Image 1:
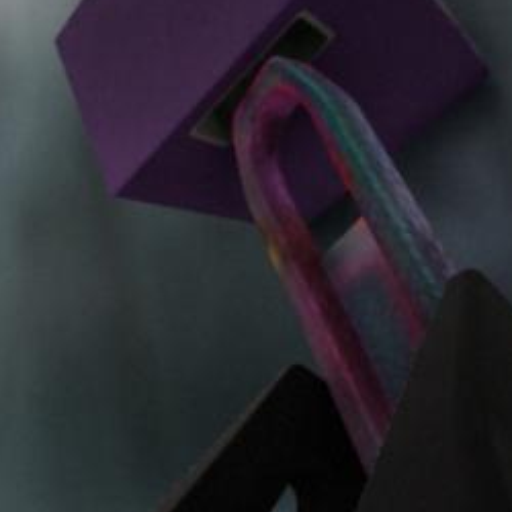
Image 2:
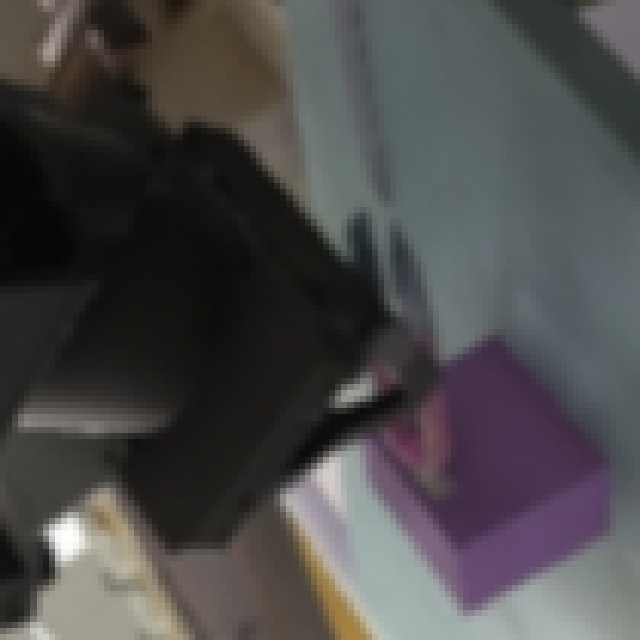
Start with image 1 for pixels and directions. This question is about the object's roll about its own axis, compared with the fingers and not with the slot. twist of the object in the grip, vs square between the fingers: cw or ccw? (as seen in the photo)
ccw

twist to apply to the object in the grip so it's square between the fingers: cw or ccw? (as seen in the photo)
cw

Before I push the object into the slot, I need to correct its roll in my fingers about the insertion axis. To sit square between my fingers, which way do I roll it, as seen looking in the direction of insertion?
Clockwise

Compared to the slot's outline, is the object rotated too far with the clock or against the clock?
against
